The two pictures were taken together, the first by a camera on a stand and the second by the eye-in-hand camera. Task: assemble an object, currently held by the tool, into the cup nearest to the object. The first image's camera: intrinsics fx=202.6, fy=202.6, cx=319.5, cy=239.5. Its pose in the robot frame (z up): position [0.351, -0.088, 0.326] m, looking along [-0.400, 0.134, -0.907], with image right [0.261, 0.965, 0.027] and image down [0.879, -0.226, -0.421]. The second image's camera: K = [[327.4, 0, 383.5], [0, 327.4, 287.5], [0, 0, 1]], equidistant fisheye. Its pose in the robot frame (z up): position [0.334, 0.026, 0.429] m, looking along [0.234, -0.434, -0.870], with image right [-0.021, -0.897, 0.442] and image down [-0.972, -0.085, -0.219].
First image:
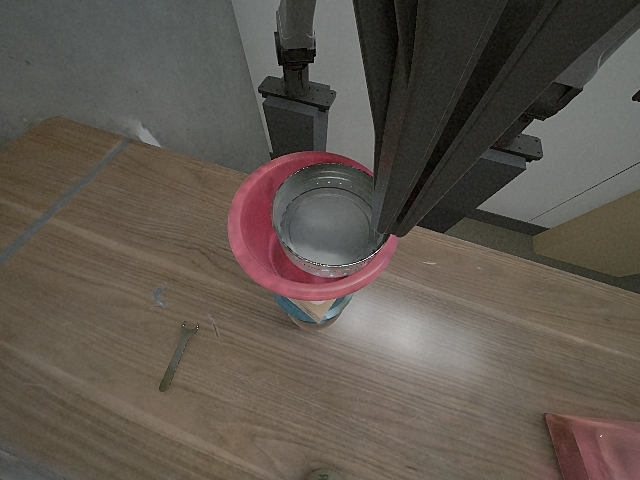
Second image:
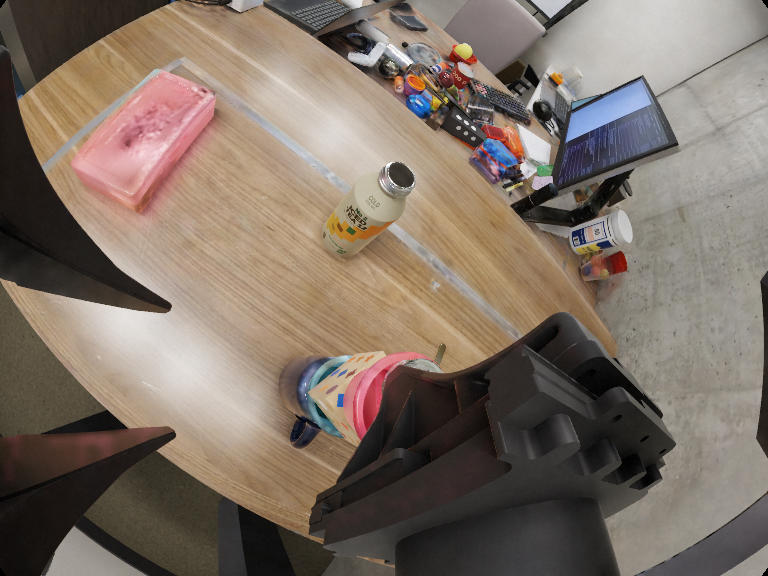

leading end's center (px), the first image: (329, 229)
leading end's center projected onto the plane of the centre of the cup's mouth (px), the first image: (328, 234)
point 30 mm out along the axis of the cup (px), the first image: (315, 151)
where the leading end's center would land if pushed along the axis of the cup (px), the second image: (404, 390)
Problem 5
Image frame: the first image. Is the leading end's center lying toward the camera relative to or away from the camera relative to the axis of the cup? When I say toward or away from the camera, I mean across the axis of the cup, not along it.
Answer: toward
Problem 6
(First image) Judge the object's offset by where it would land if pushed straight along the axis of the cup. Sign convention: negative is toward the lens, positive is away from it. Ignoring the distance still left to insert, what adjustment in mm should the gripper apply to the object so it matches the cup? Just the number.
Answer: 10.4
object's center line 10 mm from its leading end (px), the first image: (331, 215)
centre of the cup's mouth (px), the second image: (409, 408)
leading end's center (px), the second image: (408, 390)
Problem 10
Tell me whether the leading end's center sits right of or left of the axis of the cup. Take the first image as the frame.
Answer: right
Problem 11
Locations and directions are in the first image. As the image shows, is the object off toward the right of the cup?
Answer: Yes
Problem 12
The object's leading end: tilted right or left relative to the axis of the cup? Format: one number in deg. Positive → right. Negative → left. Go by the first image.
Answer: 0
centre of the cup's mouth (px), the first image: (314, 210)
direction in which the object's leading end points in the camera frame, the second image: [-0.45, 0.22, 0.87]
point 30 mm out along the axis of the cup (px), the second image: (437, 414)
